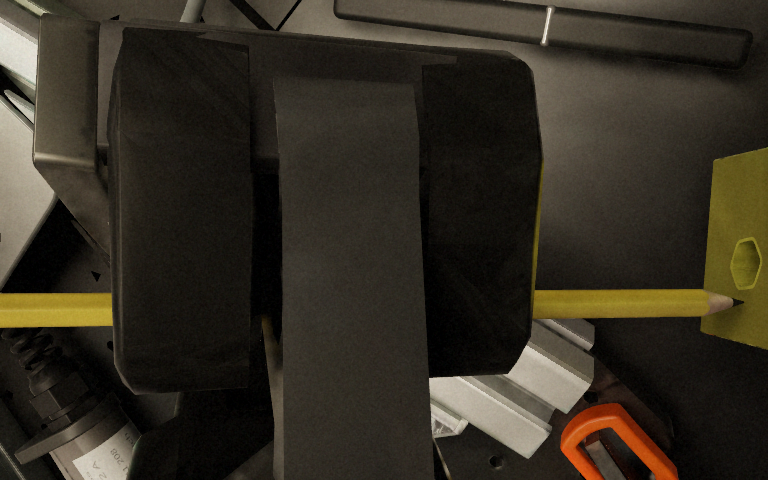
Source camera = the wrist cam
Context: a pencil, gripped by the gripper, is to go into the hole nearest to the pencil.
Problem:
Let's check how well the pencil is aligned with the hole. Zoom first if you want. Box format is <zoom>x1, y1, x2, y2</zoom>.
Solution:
<zoom>568, 210, 768, 410</zoom>
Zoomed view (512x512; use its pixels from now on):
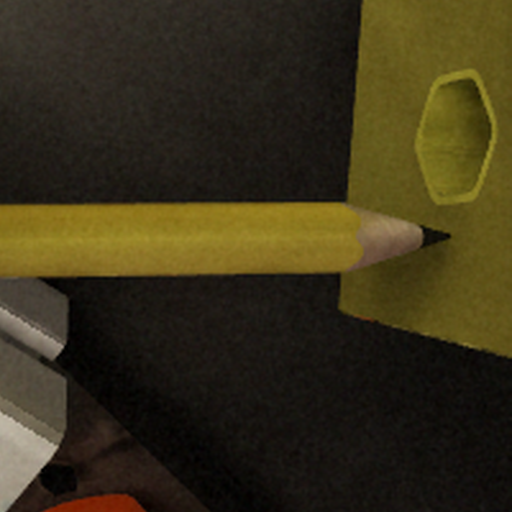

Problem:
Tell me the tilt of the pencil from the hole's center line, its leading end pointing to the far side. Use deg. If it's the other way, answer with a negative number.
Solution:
10

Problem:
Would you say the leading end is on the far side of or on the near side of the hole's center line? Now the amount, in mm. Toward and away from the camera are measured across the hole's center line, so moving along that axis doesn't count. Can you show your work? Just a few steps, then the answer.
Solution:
Leading end at (449, 236), hole at (454, 137)
Gap along the axis ≈ 0.3 mm
Pushed straight in, it lands at (451, 236)
Its miss has a component of 3.6 px to the near side
Scale that way ≈ 5.87 px/mm
Offset = 3.6 / 5.87 = 0.6 mm
Final answer: Near side, 0.6 mm

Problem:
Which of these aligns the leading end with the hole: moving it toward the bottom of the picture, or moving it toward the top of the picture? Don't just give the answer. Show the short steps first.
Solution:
Leading end at (449, 236), hole at (454, 137)
Gap along the axis ≈ 0.3 mm
Pushed straight in, it lands at (451, 236)
Its miss has a component of 98.8 px toward the bottom of the picture
Scale that way ≈ 10.26 px/mm
Offset = 98.8 / 10.26 = 9.6 mm
Final answer: Up

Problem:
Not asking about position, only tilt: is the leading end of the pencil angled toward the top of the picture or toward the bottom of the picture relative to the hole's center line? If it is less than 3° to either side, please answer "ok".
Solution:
Up
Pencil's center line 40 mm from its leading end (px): (74, 240)
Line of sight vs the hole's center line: 60°
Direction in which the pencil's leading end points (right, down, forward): [0.98, 0.01, 0.21]
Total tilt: 11°
